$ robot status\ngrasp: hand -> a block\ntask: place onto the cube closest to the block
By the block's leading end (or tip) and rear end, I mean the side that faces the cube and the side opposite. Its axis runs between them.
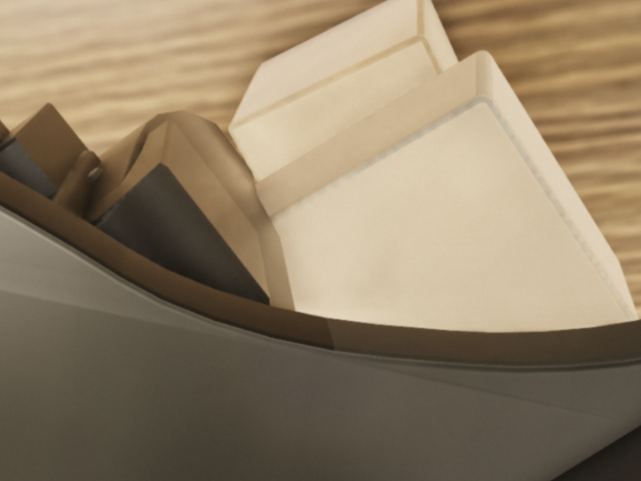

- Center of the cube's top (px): [367, 173]
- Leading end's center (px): [314, 286]
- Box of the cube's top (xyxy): [222, 30, 513, 295]
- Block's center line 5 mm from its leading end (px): [307, 309]
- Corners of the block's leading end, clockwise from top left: [53, 303], [485, 44], [622, 266], [190, 462]
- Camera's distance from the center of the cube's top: 12.6 cm
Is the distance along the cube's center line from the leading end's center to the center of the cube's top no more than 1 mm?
No
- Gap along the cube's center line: 27 mm
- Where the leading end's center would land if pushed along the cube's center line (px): [333, 194]
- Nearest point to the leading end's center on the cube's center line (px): [355, 262]
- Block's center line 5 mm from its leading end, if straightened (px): [309, 308]
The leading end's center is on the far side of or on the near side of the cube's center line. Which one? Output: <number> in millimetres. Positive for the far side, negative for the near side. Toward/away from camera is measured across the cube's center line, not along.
4
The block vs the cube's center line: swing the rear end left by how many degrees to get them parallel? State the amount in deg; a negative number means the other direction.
-2.0
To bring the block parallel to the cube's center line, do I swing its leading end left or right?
Left
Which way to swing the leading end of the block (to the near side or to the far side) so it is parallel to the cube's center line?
Far side
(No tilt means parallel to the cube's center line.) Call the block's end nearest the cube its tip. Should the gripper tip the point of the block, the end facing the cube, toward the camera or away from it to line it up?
Away from it
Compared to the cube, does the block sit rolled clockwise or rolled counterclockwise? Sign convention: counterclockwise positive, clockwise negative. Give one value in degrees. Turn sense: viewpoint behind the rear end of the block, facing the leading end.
7.3
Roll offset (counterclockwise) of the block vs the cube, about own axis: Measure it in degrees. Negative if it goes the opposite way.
7.3
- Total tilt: 2.7°
